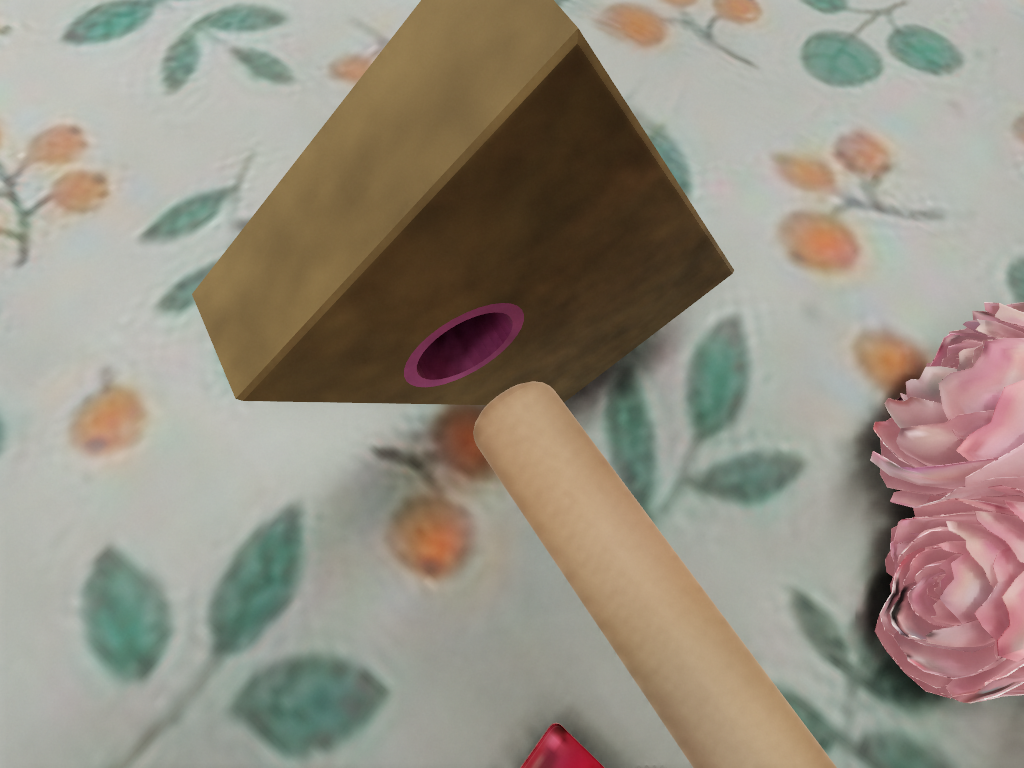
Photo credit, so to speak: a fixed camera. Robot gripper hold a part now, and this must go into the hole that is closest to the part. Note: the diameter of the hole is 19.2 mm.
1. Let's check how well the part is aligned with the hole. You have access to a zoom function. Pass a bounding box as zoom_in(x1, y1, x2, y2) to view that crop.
zoom_in(270, 148, 890, 768)
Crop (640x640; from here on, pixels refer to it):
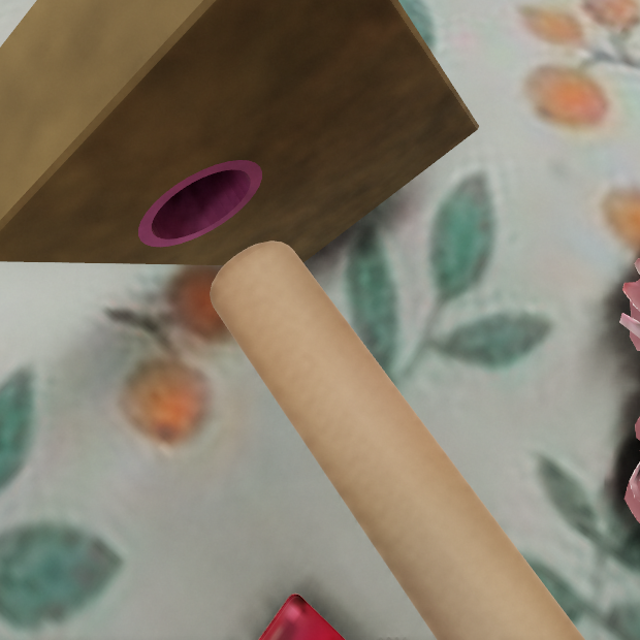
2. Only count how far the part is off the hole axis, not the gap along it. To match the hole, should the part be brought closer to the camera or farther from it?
Farther
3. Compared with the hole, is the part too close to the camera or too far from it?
Too close
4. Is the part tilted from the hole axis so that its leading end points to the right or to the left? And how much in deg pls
4° left
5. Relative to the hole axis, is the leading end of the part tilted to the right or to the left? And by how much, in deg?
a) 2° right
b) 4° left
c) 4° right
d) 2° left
b
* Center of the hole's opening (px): (202, 206)
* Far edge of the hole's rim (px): (213, 224)
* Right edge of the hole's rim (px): (250, 177)
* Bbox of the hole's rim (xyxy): [151, 170, 250, 239]
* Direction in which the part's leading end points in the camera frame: [-0.56, -0.77, 0.29]
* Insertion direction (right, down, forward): [-0.50, -0.81, 0.32]
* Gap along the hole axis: 12.6 mm
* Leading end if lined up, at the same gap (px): (238, 266)
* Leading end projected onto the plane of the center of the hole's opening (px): (201, 195)
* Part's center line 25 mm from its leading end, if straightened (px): (322, 397)
